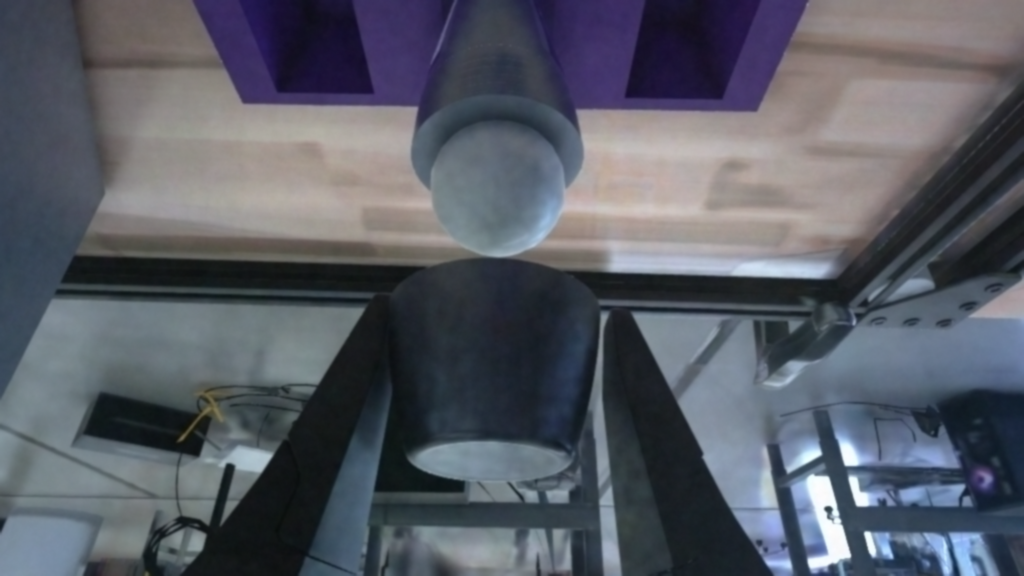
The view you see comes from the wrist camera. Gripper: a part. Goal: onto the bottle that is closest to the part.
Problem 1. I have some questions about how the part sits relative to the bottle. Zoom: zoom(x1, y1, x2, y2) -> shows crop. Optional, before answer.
zoom(330, 130, 690, 490)
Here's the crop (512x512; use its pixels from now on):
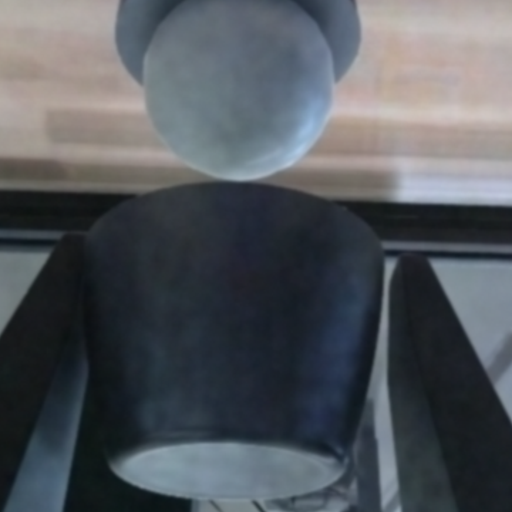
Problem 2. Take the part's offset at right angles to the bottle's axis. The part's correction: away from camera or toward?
Away from the camera.
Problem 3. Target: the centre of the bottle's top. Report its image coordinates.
(236, 161)
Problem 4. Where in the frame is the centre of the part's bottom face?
(234, 265)
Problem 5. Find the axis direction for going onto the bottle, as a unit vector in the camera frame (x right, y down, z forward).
[0.01, -0.85, 0.53]
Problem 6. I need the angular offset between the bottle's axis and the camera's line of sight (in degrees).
54
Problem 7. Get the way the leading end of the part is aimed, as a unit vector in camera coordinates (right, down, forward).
[0.02, -0.85, 0.52]
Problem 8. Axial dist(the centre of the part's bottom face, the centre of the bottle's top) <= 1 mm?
No
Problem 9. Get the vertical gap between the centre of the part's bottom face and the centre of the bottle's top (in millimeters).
20.6
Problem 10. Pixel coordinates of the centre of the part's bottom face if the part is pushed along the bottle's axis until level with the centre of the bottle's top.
(238, 155)
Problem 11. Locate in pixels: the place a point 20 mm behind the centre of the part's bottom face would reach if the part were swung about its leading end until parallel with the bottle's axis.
(229, 392)
